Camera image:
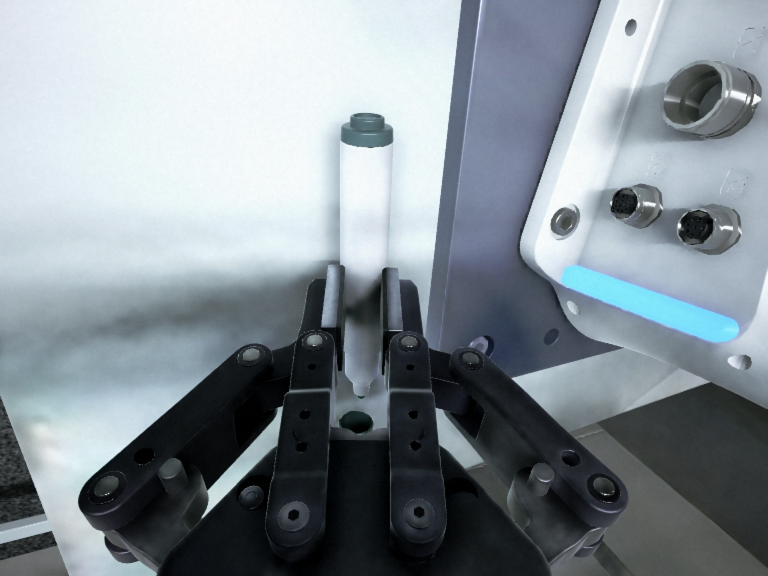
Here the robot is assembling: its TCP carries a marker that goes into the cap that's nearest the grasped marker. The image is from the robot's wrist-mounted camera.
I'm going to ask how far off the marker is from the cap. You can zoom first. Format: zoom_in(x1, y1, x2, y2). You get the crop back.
zoom_in(290, 320, 440, 470)
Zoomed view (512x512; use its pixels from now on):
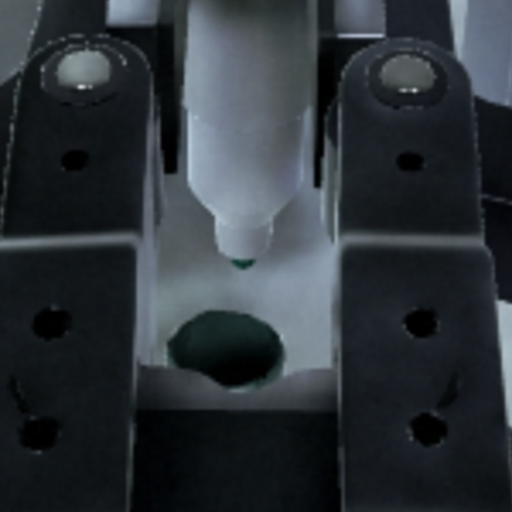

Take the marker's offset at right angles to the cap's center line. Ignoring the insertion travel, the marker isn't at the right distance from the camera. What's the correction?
Move it farther from the camera.

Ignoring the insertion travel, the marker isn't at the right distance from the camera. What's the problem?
It's too close to the camera.

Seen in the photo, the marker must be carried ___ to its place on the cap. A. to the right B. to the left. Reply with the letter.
B

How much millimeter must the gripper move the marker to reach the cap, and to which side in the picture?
2 mm to the left

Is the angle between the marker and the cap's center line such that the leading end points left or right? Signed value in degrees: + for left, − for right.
0

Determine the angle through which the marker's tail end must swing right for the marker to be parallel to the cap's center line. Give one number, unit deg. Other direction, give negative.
0

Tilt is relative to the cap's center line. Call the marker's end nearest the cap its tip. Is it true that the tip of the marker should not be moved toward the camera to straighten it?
No

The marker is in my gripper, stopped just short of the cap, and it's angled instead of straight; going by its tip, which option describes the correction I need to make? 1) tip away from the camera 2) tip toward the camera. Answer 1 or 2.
2

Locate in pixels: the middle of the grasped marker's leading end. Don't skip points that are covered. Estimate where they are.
[243, 264]

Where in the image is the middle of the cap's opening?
[225, 349]

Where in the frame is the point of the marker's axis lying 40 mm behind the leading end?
[248, 25]

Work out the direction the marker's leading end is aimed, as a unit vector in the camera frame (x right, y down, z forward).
[-0.04, 0.85, 0.52]

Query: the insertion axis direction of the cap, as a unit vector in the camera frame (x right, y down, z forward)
[-0.03, 0.90, 0.43]

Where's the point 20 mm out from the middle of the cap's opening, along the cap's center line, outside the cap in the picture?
[227, 234]

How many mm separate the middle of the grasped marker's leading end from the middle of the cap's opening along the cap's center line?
17 mm

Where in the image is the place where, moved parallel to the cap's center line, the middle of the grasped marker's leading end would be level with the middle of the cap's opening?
[241, 361]
